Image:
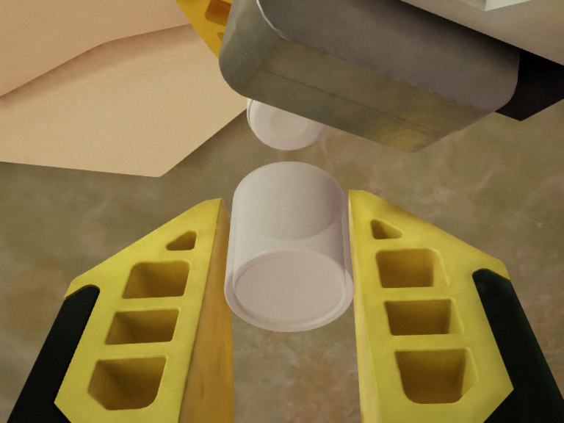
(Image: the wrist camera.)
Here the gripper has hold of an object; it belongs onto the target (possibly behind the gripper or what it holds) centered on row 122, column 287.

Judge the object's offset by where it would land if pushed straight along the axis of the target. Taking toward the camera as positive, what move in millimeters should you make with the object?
-1.6 mm
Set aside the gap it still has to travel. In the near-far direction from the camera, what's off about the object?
It's too near the camera.
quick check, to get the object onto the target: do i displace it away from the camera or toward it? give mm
away from the camera, 1.6 mm
